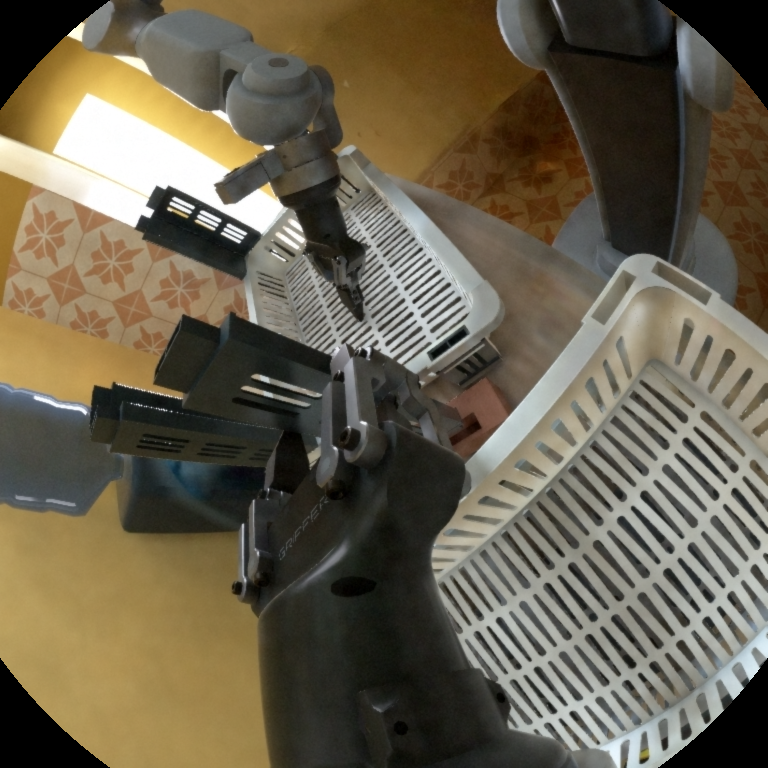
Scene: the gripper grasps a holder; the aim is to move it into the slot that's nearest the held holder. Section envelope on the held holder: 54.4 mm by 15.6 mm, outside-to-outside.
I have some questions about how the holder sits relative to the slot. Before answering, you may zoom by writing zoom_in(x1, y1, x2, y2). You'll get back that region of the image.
zoom_in(270, 220, 590, 540)
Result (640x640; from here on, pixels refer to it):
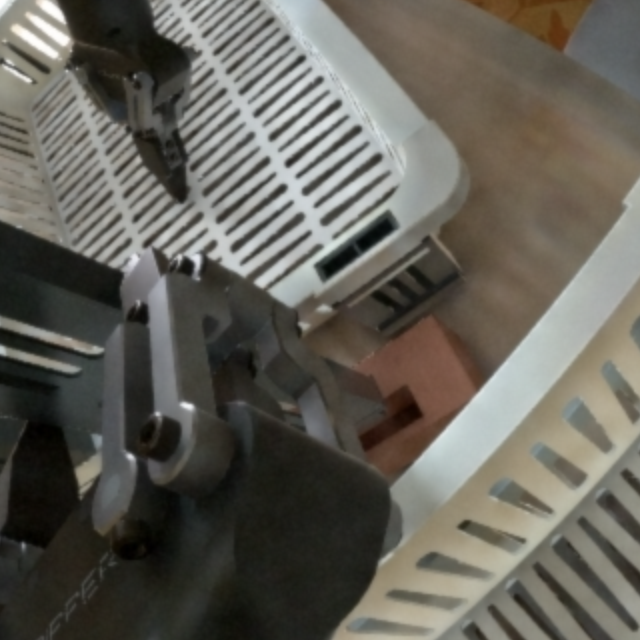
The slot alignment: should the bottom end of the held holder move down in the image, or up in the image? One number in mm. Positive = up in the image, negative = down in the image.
-0.2
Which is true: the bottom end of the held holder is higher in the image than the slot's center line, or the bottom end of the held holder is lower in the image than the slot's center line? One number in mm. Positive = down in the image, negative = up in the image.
-0.2
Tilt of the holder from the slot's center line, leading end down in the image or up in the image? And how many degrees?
down, 2°
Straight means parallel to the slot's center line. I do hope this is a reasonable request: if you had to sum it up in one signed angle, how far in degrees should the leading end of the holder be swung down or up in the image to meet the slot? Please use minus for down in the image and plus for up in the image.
+2°
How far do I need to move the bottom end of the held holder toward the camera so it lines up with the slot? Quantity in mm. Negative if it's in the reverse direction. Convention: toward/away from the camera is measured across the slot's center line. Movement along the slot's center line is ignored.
6.1
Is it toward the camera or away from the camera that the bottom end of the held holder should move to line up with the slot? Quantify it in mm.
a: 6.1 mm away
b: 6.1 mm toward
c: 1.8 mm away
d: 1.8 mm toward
b
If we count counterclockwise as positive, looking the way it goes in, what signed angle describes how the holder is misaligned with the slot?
-2°
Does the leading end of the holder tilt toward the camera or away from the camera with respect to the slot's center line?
toward
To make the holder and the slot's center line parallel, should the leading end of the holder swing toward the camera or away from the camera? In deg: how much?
away, 5°
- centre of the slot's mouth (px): (364, 431)
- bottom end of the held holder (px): (348, 428)
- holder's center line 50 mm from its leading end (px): (285, 411)
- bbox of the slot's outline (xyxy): [308, 383, 424, 477]
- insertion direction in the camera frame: [0.57, 0.22, 0.79]
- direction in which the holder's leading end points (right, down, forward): [0.63, 0.25, 0.73]
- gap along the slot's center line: 4.1 mm
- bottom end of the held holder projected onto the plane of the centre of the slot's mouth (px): (352, 429)
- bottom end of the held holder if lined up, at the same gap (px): (360, 431)
